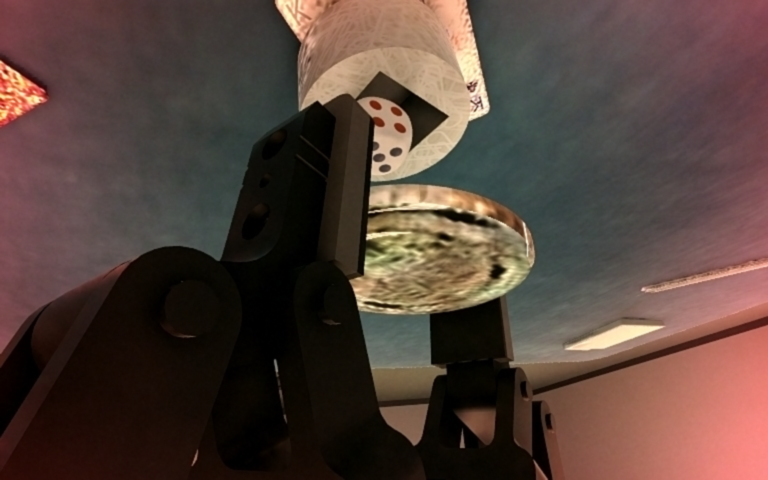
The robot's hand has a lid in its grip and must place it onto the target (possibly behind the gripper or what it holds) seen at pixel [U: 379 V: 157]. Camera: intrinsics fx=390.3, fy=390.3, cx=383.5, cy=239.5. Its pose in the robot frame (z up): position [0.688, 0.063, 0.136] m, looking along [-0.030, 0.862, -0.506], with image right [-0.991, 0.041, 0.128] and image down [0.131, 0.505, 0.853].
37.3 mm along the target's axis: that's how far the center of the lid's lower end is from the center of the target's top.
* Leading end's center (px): (404, 259)
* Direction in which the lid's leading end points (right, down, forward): [0.03, -0.87, 0.50]
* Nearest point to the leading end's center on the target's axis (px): (397, 267)
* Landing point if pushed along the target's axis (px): (384, 148)
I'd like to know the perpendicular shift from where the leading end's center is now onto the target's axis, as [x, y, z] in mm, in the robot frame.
[1.8, 3.6, 0.0]
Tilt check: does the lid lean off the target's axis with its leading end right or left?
Right
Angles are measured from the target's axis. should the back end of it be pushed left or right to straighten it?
right
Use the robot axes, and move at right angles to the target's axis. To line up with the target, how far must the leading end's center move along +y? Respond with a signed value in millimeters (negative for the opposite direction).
4
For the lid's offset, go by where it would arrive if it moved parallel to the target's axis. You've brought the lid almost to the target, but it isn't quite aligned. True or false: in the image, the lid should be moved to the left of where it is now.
True
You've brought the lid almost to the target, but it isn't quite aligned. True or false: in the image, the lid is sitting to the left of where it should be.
False
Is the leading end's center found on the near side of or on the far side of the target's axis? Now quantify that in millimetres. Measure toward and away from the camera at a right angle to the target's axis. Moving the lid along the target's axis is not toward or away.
3 mm to the near side
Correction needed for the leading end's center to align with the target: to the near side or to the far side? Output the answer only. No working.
Far side
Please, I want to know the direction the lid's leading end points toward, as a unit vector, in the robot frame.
[-0.16, -0.01, -0.99]
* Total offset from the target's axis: 4 mm
